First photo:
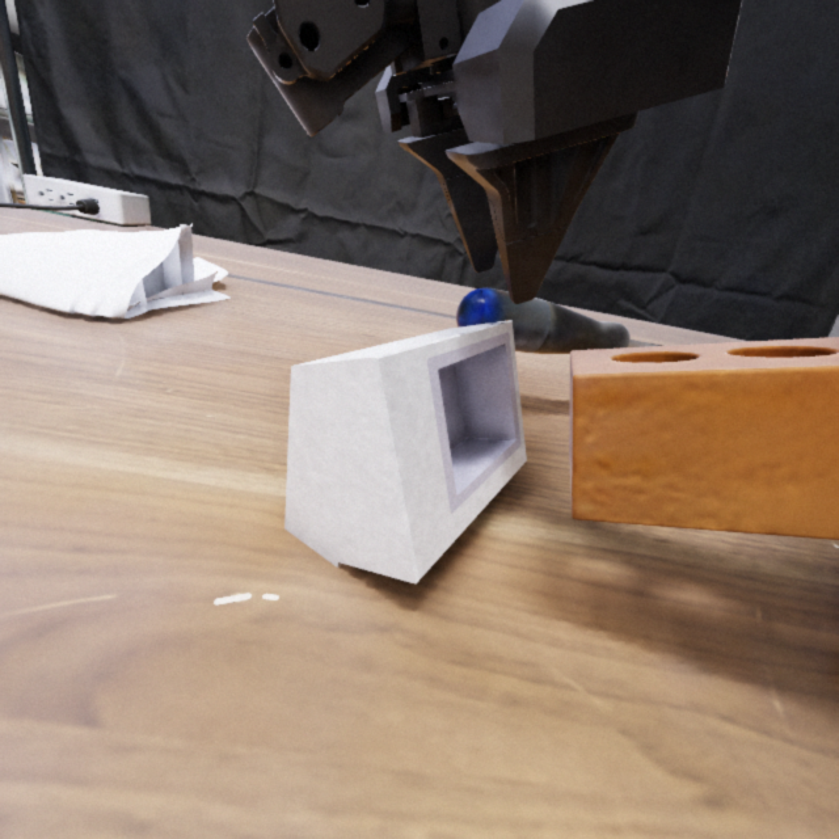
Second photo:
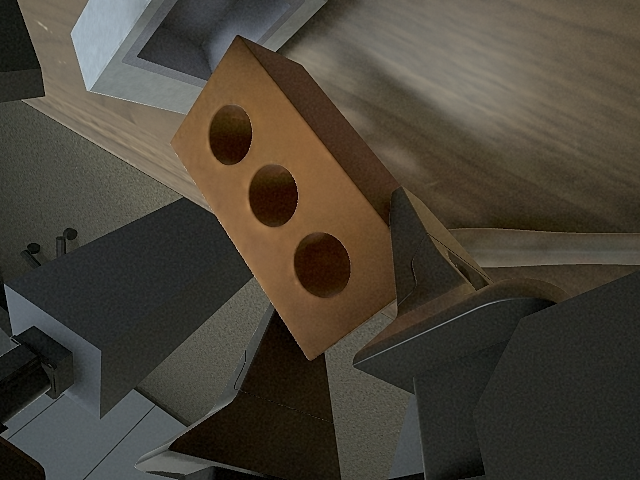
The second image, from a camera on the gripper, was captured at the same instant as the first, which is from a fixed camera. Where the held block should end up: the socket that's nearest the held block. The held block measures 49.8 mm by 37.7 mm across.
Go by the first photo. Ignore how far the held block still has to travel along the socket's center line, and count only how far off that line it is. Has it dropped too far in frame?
Yes

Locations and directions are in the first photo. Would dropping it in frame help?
No

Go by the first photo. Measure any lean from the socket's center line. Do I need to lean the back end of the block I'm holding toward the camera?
Yes.

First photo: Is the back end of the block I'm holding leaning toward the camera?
No.

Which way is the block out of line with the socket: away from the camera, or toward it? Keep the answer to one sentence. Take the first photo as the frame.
It is out of line toward the camera.

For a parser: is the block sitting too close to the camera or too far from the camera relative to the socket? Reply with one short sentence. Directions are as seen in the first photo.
It is too close to the camera.
